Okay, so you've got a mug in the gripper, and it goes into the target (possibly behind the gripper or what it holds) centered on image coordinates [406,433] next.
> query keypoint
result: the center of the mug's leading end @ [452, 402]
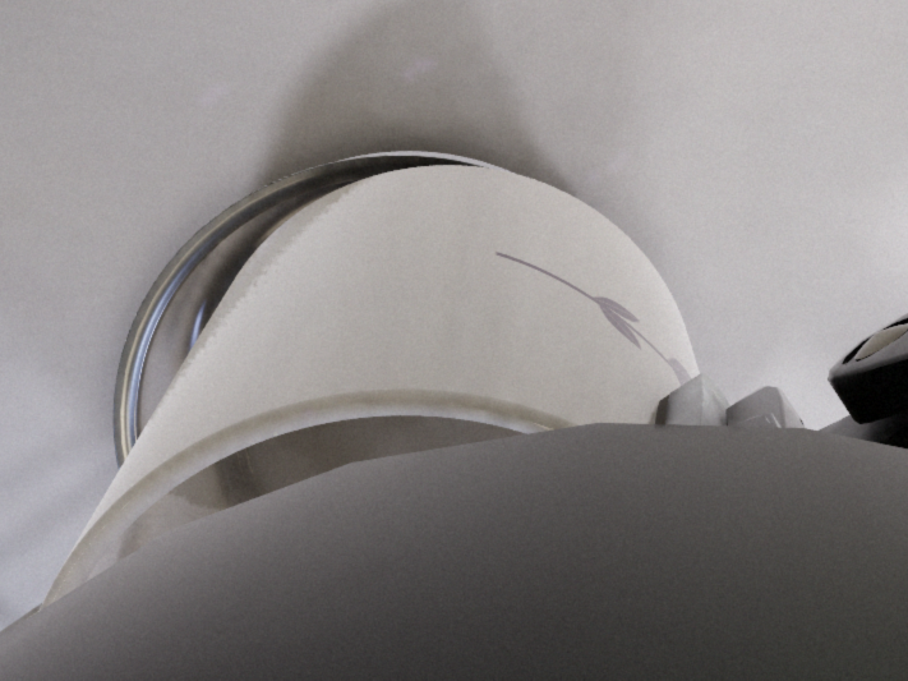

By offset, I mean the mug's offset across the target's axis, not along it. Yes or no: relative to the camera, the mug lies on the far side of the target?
No
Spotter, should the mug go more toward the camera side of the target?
No
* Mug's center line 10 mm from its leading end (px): [449, 426]
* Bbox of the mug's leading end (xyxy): [201, 164, 694, 622]
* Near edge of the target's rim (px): [443, 173]
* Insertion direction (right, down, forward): [-0.08, -0.26, 0.96]
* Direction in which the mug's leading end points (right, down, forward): [-0.07, -0.25, 0.97]
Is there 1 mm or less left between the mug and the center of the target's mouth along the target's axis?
No
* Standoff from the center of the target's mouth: 7.0 mm
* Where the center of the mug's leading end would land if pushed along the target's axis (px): [453, 386]
